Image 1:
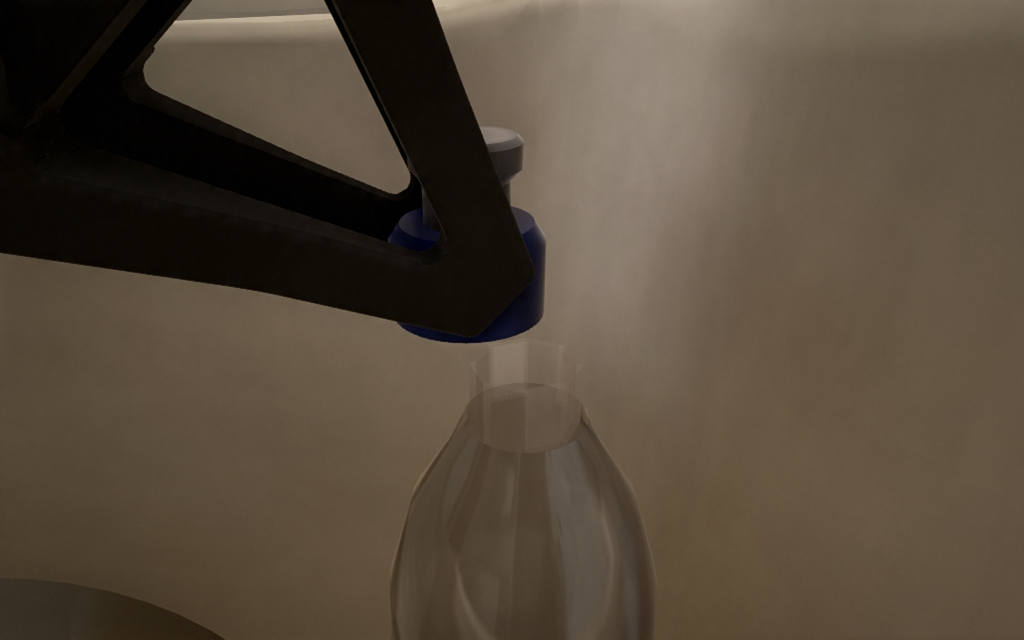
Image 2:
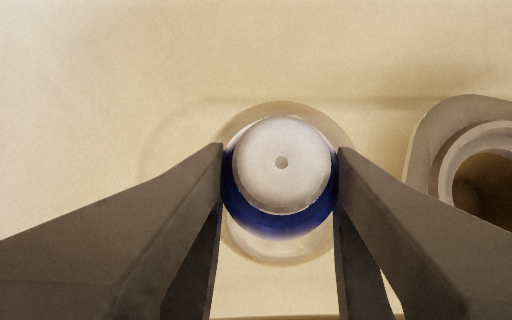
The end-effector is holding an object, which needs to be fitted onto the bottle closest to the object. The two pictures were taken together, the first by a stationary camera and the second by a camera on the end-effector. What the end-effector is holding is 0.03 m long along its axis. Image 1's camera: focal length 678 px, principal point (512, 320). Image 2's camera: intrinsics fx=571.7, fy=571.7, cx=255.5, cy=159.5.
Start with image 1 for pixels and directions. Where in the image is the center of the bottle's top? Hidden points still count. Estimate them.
(526, 363)

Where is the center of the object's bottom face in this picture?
(469, 308)

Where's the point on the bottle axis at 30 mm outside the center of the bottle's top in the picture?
(528, 206)

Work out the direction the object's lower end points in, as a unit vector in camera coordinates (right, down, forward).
[-0.01, 0.90, 0.44]

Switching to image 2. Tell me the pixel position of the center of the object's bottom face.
(278, 185)

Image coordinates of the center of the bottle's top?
(283, 152)

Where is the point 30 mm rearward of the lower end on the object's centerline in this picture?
(281, 162)

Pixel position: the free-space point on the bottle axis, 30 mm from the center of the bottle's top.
(286, 124)

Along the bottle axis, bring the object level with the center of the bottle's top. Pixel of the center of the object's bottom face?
(277, 191)

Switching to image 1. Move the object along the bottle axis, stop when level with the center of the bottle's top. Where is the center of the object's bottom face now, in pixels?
(470, 367)

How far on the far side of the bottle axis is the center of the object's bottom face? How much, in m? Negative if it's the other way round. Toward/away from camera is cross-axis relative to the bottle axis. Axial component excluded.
-0.001

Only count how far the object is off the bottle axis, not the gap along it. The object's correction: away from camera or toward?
Away from the camera.

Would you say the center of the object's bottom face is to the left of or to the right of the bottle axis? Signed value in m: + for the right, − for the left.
-0.010

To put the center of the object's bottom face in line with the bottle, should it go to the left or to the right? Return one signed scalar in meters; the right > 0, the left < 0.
+0.010
